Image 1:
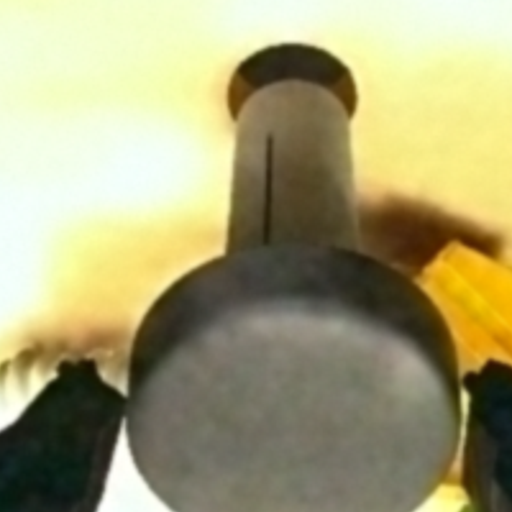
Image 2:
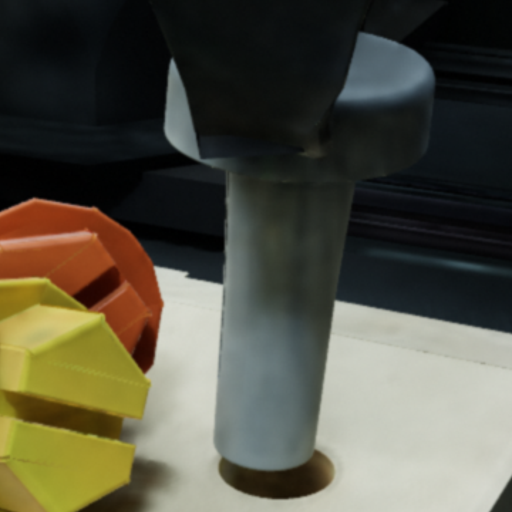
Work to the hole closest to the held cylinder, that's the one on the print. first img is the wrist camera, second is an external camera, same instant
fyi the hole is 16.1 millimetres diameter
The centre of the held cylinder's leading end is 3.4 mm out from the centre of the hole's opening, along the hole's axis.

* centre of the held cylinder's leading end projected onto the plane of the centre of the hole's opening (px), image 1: (292, 111)
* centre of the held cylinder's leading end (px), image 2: (263, 446)
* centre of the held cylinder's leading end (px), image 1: (292, 127)
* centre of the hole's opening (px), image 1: (292, 98)
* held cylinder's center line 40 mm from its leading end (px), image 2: (290, 174)
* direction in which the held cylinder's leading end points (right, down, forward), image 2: [-0.01, 0.85, 0.52]
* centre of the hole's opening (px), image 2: (276, 468)
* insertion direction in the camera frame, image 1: [-0.01, -0.61, 0.79]
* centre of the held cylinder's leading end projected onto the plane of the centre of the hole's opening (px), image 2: (262, 467)
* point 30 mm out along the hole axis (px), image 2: (285, 271)
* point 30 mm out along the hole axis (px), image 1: (292, 254)
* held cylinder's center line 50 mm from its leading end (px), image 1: (293, 404)
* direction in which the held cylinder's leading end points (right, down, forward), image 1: [-0.01, -0.57, 0.82]
